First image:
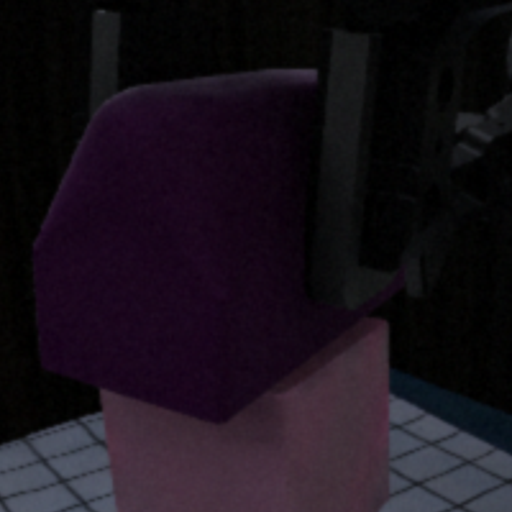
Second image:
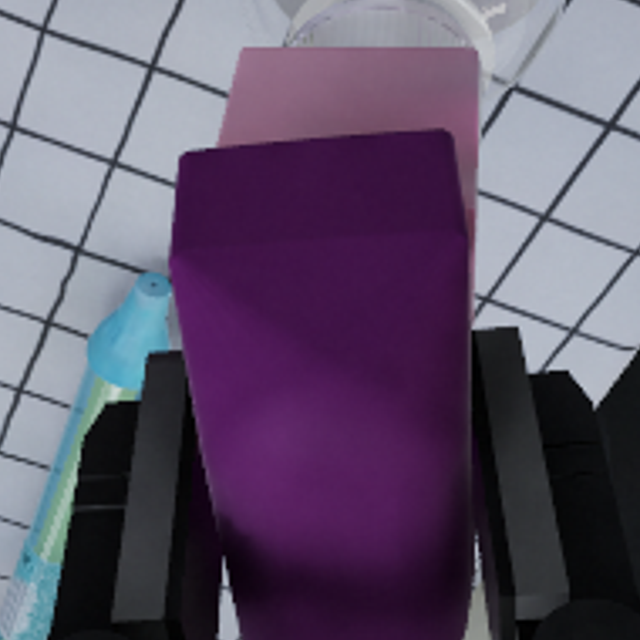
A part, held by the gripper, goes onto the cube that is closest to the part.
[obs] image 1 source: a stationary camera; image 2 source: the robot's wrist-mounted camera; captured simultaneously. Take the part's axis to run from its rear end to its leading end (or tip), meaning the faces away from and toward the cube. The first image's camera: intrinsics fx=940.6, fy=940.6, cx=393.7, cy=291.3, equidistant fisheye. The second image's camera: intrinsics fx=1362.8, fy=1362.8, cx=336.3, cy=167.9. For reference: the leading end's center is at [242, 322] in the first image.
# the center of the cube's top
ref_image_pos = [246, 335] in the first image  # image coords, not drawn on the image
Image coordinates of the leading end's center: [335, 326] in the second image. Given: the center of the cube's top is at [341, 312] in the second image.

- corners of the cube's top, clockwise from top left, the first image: [91, 355], [219, 292], [391, 317], [284, 394]
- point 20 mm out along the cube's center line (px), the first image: [241, 210]
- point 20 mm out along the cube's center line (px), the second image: [328, 437]
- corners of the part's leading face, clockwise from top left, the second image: [175, 145], [454, 125], [462, 470], [242, 484]
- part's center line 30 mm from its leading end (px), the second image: [340, 529]
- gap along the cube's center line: 2.2 mm
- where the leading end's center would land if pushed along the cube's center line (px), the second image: [336, 313]
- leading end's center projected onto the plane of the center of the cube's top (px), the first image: [242, 335]

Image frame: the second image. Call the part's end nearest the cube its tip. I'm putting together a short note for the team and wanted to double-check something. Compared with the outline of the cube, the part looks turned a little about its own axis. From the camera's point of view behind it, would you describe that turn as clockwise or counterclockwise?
Counterclockwise

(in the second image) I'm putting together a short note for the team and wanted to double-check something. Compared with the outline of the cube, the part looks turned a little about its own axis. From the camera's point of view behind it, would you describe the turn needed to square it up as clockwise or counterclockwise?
Clockwise

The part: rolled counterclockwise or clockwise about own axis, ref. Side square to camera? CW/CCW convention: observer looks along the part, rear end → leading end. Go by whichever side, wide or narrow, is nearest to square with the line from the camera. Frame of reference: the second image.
counterclockwise

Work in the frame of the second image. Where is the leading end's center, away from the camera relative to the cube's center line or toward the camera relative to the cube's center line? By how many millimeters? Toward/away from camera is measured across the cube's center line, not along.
away, 0.3 mm

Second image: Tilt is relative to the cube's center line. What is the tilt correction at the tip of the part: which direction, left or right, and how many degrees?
Right, 5.7°

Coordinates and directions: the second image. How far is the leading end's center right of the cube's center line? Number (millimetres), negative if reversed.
-0.6

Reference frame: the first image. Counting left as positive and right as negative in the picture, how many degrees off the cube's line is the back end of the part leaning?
-4.3°

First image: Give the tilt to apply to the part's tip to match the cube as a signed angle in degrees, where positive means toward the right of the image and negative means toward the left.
+4.3°
